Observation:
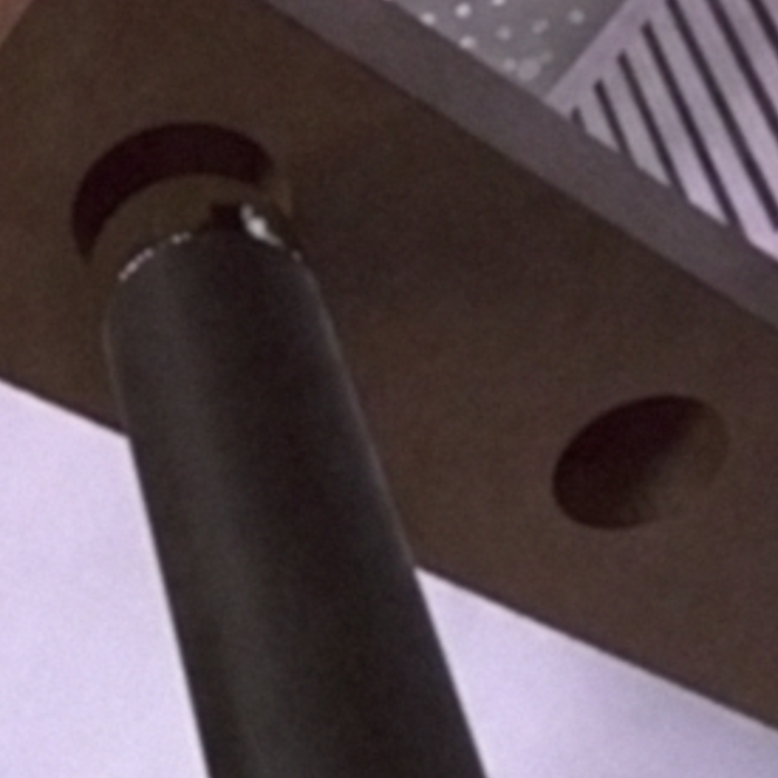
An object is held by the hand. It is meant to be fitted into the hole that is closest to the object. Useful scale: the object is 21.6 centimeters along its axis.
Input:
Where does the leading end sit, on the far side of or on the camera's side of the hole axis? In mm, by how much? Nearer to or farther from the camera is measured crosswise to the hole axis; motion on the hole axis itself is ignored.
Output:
1.8 mm to the camera's side
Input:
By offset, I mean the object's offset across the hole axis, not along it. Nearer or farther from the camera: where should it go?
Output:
farther
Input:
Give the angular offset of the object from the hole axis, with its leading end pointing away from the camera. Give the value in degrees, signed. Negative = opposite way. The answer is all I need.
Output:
-1
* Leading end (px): [192, 256]
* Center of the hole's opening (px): [181, 217]
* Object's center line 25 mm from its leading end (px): [242, 449]
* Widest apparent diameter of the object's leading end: 208 px
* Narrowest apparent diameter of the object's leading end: 167 px
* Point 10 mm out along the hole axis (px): [198, 286]
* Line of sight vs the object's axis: 39 degrees
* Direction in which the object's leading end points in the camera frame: [-0.19, -0.79, 0.58]
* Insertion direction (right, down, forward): [-0.18, -0.78, 0.59]
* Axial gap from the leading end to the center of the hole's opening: 8.0 mm
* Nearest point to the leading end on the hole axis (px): [195, 271]
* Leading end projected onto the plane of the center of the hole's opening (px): [178, 201]
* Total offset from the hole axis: 1.8 mm
